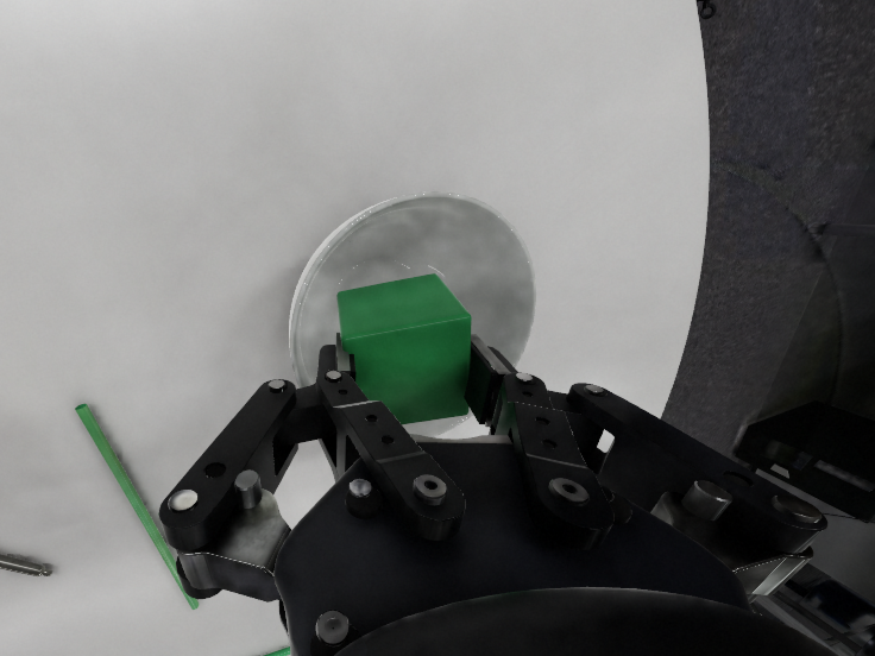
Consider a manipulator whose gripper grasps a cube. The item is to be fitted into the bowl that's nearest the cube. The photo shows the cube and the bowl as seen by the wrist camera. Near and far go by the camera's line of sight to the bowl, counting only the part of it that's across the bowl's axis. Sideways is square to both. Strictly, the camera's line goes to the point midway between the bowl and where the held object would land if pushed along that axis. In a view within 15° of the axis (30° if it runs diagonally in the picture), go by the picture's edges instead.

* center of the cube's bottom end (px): (390, 325)
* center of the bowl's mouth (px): (419, 338)
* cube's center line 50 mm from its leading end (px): (410, 379)
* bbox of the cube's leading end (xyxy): [336, 271, 438, 372]
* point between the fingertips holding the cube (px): (400, 351)
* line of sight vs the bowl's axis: 35.0°
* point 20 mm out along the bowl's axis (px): (436, 351)
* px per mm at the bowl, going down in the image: 1.8
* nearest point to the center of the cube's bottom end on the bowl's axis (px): (429, 345)
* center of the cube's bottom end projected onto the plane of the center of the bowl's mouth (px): (381, 319)
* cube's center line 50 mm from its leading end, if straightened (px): (440, 364)
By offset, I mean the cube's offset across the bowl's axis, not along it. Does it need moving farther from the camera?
Yes.
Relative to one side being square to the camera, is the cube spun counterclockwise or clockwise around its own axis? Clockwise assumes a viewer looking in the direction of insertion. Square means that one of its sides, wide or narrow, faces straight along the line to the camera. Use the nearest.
clockwise
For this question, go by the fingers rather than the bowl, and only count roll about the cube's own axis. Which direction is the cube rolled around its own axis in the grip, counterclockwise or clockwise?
counterclockwise
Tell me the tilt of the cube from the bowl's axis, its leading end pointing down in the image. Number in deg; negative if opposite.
-13.8
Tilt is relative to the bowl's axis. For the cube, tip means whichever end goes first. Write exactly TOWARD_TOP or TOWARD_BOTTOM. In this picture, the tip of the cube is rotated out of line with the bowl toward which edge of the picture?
TOWARD_TOP
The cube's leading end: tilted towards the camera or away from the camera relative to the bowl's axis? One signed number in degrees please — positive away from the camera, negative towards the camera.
6.6
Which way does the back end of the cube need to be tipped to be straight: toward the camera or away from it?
The back end needs to be tipped away from the camera.
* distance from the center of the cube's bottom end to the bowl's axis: 28 mm
